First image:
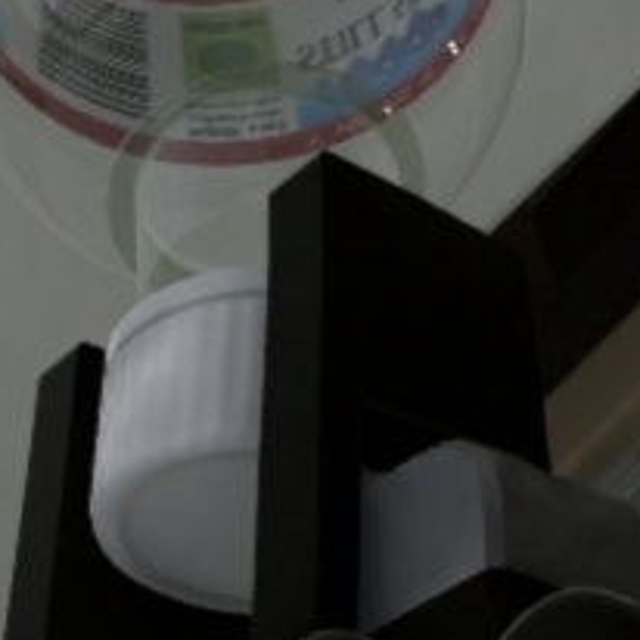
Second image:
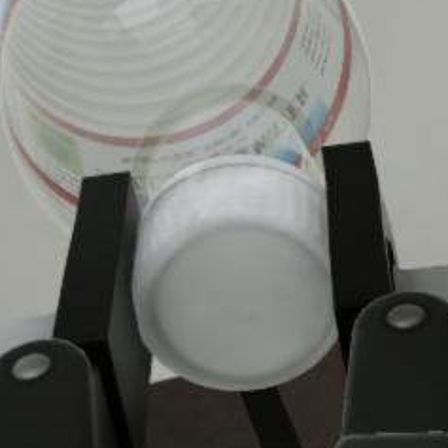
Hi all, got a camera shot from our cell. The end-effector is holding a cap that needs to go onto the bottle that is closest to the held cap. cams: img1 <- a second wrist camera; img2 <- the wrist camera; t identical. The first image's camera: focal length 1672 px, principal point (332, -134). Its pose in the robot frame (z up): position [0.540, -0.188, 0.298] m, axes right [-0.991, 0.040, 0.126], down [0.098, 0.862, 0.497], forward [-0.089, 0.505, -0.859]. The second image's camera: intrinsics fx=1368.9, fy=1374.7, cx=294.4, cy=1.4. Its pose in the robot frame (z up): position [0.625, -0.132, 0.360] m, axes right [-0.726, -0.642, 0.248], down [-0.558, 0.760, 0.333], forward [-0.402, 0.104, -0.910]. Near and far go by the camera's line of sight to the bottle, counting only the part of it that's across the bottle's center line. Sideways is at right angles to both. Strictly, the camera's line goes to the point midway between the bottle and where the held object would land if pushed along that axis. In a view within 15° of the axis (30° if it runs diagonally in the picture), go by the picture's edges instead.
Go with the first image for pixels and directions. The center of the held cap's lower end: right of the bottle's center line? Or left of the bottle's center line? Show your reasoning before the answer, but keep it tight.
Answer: Leading end at (275, 368), bottle at (268, 201)
Gap along the axis ≈ 18.3 mm
Pushed straight on, it lands at (256, 218)
Its miss has a component of 15.0 px left
Scale that way ≈ 10.88 px/mm
Offset = 15.0 / 10.88 = 1.4 mm
=> left
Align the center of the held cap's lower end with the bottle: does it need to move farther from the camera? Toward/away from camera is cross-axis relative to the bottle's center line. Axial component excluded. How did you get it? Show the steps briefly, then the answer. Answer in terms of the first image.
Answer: The first image: leading end at (275, 368), bottle at (268, 201)
The second image: leading end at (240, 244), bottle at (229, 178)
Let g be the gap along the axis, d the offset away from the first image's camera, and s the offset to the right in the first image
s ≈ -1.4 mm
In the first image it looks 13.5 mm out along the axis: 0.66 g + 0.75 d = 13.5
In the second image it looks -2.3 mm across the axis (right is positive): -0.87 d + 0.5 s = -2.3
Solving: g = 18.4 mm, d = 1.8 mm
=> no
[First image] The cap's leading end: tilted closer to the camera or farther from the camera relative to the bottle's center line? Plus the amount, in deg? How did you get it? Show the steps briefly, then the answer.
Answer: Leading end at (275, 368)
10 mm back along its center line: (270, 480)
If it were straight, that would be at (287, 465)
The difference has a component of 14.9 px farther from the camera
At about 8.71 px/mm, that's 14.9 / 8.71 = 1.7 mm
Its back end leans asin(1.7 / 10) = 10° that way, so its leading end points closer to the camera
=> closer, 10 deg
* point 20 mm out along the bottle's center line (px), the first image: (291, 365)
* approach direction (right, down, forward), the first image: [-0.13, -0.50, 0.86]
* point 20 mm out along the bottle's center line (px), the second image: (259, 244)
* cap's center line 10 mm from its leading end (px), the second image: (239, 286)
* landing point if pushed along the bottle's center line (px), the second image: (214, 183)
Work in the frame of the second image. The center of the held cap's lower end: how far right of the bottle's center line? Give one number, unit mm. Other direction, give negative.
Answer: -2.3
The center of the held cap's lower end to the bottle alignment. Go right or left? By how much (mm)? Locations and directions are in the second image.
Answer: right, 2.3 mm
